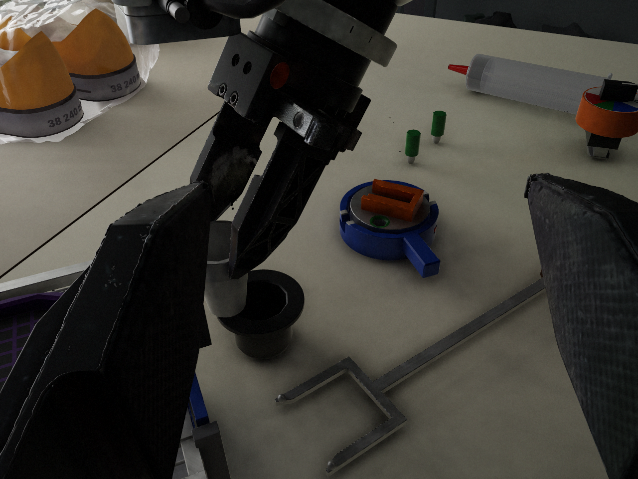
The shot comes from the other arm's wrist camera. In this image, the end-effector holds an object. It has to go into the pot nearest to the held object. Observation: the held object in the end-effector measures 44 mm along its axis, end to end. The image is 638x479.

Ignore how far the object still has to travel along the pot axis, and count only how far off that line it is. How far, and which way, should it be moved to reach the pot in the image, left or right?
18 mm right

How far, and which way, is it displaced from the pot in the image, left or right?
18 mm left

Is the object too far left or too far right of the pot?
left

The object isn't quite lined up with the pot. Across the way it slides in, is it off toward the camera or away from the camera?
toward
